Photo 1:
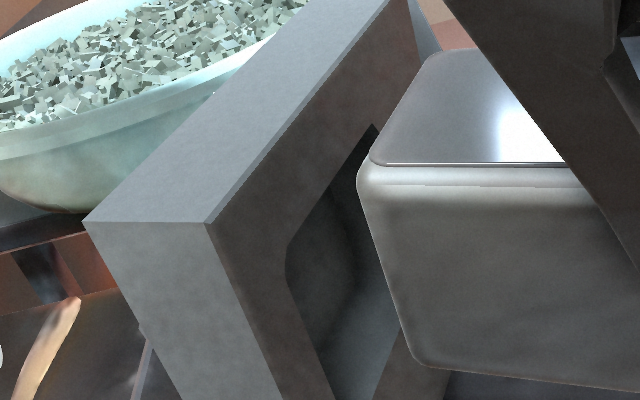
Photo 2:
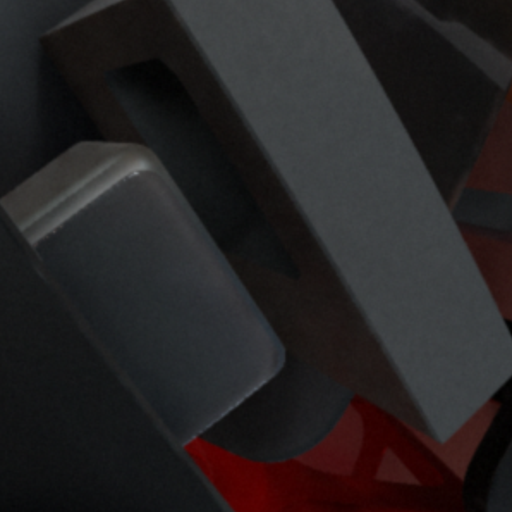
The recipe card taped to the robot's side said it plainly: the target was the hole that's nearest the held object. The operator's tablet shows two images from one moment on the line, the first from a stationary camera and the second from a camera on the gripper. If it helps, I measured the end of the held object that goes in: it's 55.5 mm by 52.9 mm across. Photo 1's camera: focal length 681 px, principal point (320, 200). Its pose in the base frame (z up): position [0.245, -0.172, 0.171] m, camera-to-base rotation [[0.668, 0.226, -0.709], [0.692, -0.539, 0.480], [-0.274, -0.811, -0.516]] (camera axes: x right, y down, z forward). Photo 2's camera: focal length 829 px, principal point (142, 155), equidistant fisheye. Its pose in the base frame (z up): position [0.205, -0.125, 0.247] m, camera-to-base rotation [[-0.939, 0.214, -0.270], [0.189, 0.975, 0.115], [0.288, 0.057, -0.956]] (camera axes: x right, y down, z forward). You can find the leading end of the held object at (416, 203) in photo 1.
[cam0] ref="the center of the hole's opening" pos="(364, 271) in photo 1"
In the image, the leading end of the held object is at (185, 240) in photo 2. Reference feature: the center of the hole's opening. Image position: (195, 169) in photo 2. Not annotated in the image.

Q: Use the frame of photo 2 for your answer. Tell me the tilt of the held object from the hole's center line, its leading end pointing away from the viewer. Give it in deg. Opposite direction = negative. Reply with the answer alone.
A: 0.3
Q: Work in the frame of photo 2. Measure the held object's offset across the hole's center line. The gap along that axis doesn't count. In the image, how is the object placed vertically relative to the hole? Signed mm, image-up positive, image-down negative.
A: -11 mm
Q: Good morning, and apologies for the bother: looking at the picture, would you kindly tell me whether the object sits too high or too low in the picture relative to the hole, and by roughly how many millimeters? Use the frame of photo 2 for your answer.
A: Too low, by 11 mm
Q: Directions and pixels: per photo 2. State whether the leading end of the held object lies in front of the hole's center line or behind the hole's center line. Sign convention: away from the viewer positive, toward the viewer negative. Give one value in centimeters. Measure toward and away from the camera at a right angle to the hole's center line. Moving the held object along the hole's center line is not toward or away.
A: -1.2
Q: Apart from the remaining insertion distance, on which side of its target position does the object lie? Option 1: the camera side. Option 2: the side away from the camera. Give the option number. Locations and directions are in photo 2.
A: 1
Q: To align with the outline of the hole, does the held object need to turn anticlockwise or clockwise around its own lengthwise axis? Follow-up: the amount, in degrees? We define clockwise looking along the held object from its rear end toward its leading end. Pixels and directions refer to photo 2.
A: Clockwise, 0.6°
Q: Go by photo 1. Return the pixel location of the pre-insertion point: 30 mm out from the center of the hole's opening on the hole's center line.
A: (494, 277)
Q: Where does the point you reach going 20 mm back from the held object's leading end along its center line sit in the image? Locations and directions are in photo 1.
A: (509, 201)
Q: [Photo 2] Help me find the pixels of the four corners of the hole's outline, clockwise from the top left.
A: (96, 68), (165, 57), (313, 290), (216, 247)
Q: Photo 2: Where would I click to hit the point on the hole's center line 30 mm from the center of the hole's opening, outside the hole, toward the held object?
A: (88, 250)
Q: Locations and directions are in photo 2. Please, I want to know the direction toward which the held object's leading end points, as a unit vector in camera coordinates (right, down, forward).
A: [0.78, -0.59, 0.21]
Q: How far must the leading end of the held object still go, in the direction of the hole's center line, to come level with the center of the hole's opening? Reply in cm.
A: 1.4 cm
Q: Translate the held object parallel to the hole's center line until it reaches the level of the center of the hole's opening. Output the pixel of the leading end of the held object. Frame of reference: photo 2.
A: (236, 200)
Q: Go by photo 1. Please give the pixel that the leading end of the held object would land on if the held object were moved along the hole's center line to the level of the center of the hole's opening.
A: (358, 203)
